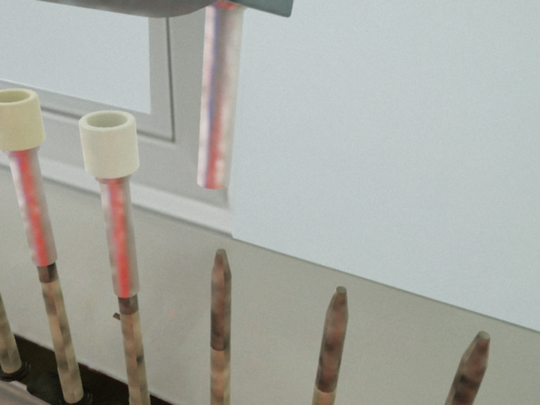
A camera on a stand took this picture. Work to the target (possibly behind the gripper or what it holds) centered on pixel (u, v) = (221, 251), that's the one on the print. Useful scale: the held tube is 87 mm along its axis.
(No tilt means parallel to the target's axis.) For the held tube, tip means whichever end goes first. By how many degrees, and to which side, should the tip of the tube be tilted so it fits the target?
3.5° to the right
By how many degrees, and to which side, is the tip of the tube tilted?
3.5° to the left
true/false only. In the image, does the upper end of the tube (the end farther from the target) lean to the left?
false
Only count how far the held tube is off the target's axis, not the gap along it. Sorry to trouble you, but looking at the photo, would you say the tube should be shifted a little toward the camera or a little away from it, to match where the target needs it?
away
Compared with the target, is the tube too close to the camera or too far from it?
Too close
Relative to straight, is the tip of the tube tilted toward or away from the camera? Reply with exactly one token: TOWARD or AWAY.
TOWARD
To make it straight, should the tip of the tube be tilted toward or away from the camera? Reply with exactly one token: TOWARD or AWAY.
AWAY
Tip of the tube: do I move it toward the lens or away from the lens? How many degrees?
Away from the lens, 5.0°
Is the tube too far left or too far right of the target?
left
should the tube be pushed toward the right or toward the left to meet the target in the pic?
toward the right
